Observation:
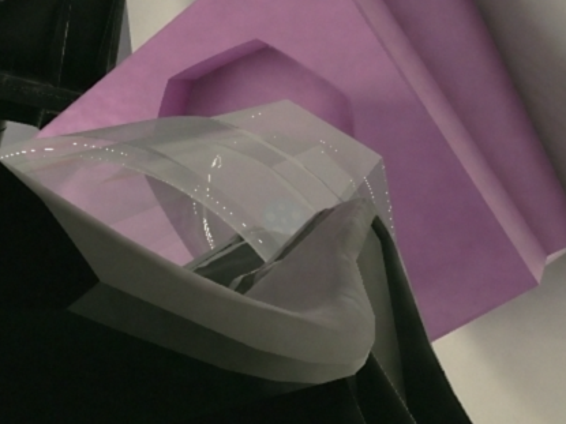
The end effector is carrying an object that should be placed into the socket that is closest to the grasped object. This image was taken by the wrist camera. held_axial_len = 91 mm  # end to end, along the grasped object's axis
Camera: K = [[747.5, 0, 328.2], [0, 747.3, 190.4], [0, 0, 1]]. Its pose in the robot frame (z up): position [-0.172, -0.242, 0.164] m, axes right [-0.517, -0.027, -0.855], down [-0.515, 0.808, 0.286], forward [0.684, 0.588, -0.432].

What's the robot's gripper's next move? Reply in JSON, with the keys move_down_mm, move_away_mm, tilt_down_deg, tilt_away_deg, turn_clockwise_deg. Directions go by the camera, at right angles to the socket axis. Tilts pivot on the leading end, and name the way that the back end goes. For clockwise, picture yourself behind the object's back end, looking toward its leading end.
{"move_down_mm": -17.8, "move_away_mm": 8.5, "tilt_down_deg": -9, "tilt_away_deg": 0, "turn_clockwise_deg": 0}
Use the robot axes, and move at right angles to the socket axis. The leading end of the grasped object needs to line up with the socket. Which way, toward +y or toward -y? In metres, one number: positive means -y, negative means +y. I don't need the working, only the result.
0.0100
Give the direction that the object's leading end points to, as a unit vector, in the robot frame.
[0.62, 0.31, -0.72]
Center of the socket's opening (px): (249, 163)
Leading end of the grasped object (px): (285, 218)
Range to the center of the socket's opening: 21.6 cm
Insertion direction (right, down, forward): [0.33, -0.13, 0.93]
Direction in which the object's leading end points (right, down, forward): [0.28, -0.28, 0.92]
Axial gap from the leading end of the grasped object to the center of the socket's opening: 0.0061 m
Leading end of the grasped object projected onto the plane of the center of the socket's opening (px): (294, 215)
